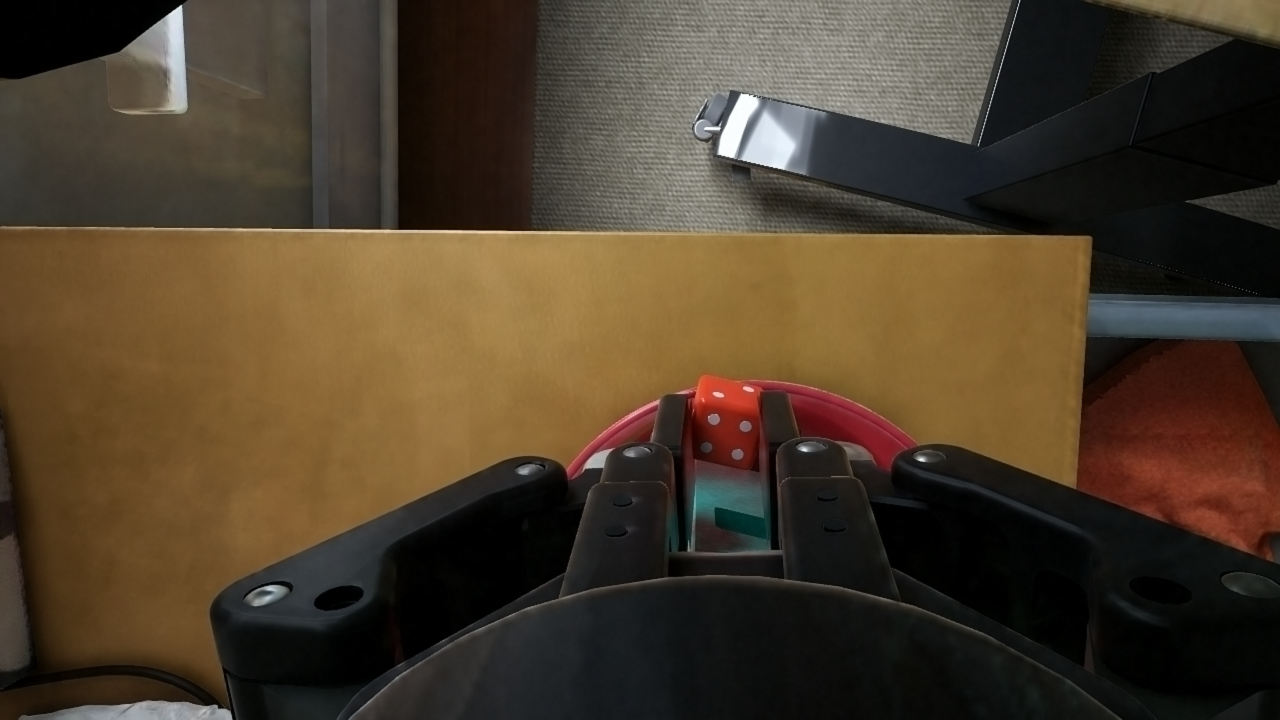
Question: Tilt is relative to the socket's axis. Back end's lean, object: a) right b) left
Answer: a
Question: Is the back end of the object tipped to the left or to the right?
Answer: right
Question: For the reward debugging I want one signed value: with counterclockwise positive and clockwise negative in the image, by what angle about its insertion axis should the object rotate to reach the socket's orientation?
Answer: -3°
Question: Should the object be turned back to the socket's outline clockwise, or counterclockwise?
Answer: clockwise
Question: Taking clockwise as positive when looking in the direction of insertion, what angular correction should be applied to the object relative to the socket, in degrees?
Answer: 3°
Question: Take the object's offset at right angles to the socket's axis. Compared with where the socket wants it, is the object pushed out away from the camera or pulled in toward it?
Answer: Pulled in
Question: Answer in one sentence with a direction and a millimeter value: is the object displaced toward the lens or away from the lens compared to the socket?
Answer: It is displaced 3.3 mm toward the lens.
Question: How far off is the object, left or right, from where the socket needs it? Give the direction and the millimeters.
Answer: 11.4 mm left
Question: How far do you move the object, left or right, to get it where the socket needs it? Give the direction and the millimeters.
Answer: 11.4 mm right
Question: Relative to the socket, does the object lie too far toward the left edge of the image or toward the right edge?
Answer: It lies too far toward the left edge.
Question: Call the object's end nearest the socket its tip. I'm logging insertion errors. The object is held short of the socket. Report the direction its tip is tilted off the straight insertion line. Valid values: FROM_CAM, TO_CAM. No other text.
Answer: FROM_CAM
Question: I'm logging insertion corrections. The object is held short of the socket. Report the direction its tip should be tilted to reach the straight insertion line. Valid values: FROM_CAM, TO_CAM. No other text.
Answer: TO_CAM
